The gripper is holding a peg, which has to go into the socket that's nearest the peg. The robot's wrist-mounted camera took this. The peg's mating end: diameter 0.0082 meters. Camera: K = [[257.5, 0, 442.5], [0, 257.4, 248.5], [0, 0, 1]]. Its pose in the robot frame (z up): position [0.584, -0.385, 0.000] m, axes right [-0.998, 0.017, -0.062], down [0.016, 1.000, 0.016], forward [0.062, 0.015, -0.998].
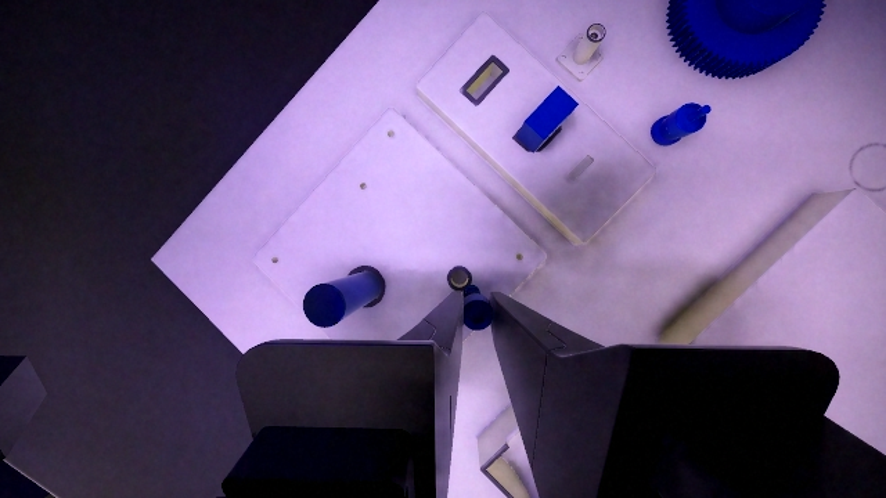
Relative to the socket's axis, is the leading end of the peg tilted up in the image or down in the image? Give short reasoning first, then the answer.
Leading end at [471, 292]
20 mm back along its center line: [475, 307]
If it were straight, that would be at [473, 301]
The difference has a component of 6.5 px down in the image
At about 2.35 px/mm, that's 6.5 / 2.35 = 2.8 mm
Its tail end leans asin(2.8 / 20) = 8° that way, so its leading end points up in the image
Answer: Up

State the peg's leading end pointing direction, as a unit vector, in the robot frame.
[0.03, -0.14, -0.99]

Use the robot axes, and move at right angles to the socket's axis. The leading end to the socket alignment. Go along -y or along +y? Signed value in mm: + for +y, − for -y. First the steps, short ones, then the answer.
Move right ≈ -5.9 mm, along [-1.00, 0.02, 0.00]
Move down in the image ≈ -6.6 mm, along [0.02, 1.00, 0.00]
y: -5.9 × 0.02 + -6.6 × 1.0 = -6.7 mm
Answer: -6.7

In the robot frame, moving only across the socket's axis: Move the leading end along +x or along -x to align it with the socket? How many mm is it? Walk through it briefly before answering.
Move right ≈ -5.9 mm, along [-1.00, 0.02, 0.00]
Move down in the image ≈ -6.6 mm, along [0.02, 1.00, 0.00]
x: -5.9 × -1.0 + -6.6 × 0.02 = 5.8 mm
Answer: 5.8 mm +x

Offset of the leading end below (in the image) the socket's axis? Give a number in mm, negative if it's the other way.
6.6

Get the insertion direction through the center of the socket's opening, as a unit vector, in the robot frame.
[0.00, 0.00, -1.00]

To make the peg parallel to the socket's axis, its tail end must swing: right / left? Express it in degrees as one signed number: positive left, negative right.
2
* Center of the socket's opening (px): [459, 278]
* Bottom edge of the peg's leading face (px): [471, 300]
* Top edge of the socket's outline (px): [459, 270]
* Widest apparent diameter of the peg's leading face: 17 px
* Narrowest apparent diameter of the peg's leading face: 16 px
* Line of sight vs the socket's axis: 8°

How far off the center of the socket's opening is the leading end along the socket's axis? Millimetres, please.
Unclear from nearly end-on: about 0 to 12 mm. A side view would settle it.
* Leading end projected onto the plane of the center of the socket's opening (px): [471, 291]
